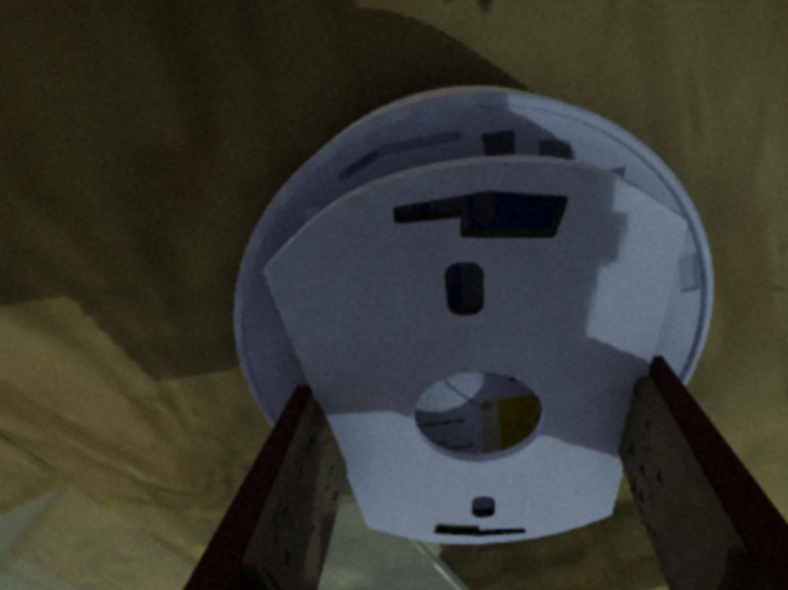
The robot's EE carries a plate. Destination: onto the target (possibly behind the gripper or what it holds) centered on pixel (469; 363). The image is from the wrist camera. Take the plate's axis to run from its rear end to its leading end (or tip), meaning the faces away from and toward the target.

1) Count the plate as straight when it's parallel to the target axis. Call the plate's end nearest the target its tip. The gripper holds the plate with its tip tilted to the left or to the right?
The tip is tilted to the right.
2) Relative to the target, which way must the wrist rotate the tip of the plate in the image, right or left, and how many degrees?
Left, 4 degrees
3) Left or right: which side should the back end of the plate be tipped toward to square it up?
Right
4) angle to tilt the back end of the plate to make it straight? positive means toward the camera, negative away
+5°
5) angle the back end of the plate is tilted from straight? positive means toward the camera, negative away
-5°
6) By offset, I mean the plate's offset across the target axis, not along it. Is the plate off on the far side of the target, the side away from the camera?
Yes
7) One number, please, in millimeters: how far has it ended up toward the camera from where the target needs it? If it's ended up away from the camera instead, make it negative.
-4.1 mm
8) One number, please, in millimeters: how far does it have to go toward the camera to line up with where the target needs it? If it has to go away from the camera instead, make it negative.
+4.1 mm
